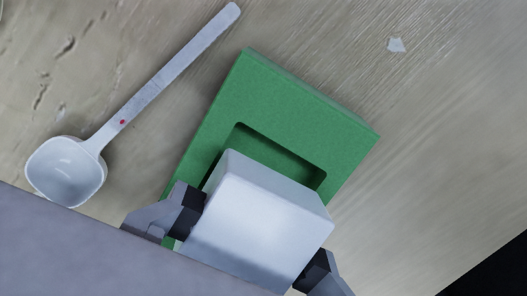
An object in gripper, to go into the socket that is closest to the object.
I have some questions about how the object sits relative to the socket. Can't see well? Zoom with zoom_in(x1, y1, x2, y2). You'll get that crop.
zoom_in(160, 66, 390, 296)
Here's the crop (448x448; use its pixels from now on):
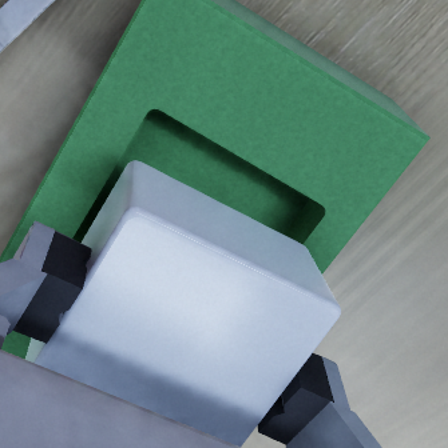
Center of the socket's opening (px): x=189, y=237
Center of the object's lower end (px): x=172, y=285
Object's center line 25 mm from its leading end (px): x=178, y=343
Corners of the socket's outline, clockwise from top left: x=151, y=105, x=329, y=209, x=221, y=350, x=57, y=264
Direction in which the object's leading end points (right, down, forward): [-0.10, -0.35, 0.93]
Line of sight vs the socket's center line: 28°
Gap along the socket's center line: 12.4 mm
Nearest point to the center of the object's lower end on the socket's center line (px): x=186, y=259
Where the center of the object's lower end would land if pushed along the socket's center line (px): x=176, y=262

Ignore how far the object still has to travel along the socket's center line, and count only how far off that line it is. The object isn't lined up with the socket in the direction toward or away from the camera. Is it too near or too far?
Too far

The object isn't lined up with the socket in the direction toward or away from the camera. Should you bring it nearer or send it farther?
Nearer

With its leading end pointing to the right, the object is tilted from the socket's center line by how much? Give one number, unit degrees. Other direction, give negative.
-8

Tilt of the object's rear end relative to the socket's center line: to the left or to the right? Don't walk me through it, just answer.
Right

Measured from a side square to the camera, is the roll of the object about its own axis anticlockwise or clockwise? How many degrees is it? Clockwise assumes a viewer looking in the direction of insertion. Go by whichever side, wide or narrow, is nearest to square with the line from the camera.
Clockwise, 35°
